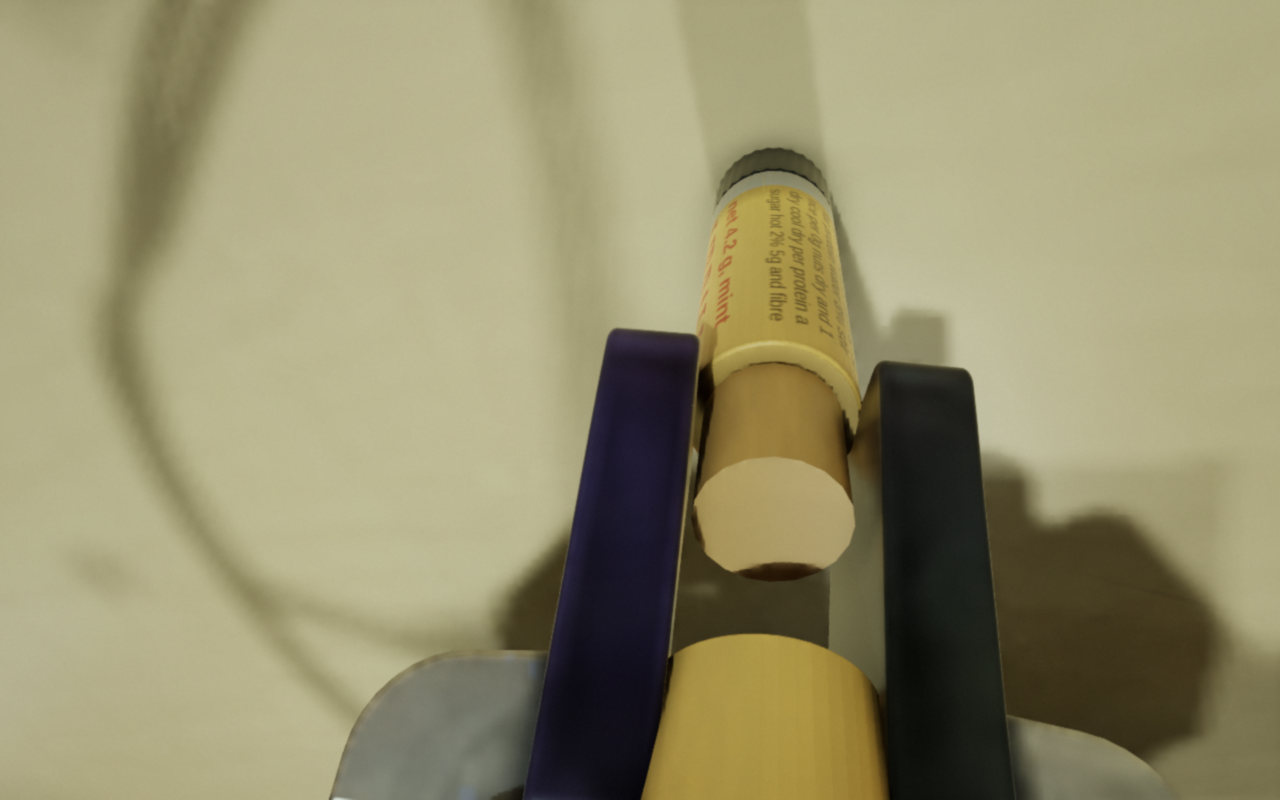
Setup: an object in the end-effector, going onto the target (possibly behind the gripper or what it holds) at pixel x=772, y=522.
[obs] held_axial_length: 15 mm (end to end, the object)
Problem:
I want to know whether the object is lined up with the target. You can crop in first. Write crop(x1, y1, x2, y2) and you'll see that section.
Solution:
crop(530, 310, 1020, 800)
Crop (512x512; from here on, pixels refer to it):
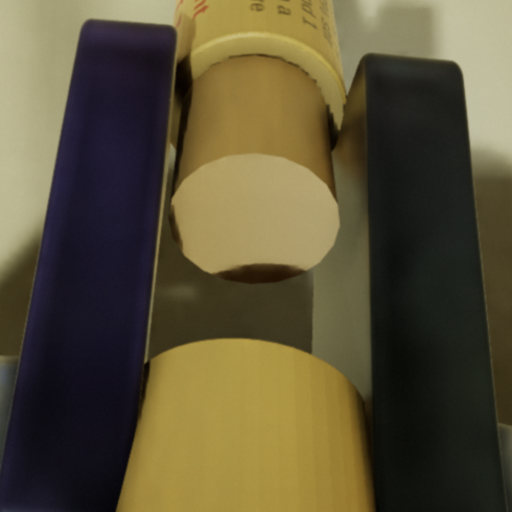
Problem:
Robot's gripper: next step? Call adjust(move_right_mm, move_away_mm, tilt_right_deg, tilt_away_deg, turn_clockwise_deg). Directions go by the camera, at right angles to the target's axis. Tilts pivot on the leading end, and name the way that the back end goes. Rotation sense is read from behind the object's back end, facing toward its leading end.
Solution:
adjust(0.6, -6.5, 0, -3, 0)
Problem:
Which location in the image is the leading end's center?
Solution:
[242, 414]
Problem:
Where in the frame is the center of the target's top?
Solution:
[252, 221]
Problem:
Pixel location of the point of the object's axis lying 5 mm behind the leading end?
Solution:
[240, 488]
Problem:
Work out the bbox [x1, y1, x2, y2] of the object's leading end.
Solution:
[121, 333, 368, 485]
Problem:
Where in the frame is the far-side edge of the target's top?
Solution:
[252, 284]
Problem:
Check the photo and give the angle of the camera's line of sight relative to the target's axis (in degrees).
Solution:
40 degrees
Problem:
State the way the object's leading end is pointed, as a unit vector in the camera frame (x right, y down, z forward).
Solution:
[0.13, -0.58, 0.80]
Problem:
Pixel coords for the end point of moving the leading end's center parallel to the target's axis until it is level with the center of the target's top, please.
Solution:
[243, 290]
